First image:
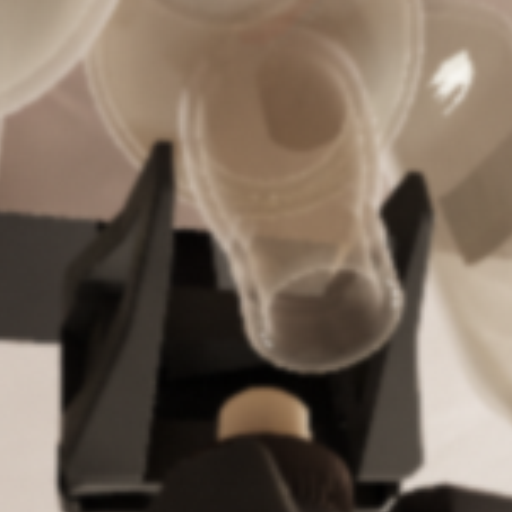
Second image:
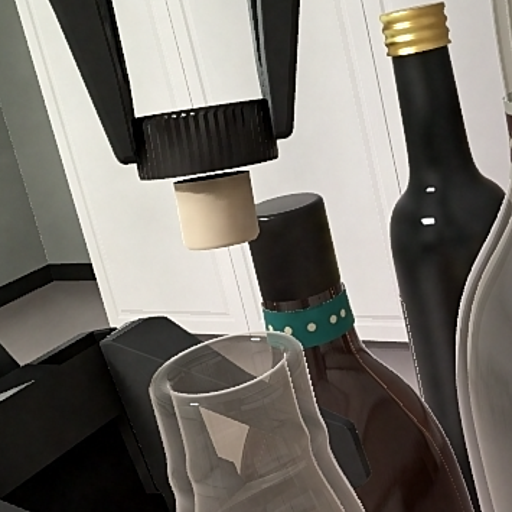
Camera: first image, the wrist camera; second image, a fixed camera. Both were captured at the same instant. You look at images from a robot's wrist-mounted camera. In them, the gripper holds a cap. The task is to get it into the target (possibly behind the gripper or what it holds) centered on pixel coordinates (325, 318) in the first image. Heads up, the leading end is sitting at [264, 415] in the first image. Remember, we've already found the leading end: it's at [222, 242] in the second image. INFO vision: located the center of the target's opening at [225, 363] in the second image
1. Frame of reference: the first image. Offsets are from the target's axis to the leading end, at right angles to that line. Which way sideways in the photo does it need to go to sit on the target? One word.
right

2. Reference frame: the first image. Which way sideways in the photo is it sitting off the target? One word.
left

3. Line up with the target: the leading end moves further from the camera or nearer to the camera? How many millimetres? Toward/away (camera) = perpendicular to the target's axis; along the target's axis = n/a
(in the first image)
0 mm

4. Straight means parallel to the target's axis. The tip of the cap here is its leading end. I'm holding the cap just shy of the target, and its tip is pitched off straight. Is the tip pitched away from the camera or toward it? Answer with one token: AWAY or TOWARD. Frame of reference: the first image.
AWAY

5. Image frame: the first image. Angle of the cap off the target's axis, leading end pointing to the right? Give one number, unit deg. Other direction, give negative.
7
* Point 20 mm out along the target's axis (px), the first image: [345, 397]
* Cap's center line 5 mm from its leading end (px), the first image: [264, 437]
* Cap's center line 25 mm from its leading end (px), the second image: [201, 119]
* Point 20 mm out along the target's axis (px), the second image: [200, 266]
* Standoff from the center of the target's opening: 20 mm
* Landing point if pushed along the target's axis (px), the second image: [245, 332]
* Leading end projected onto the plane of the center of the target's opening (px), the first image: [250, 335]
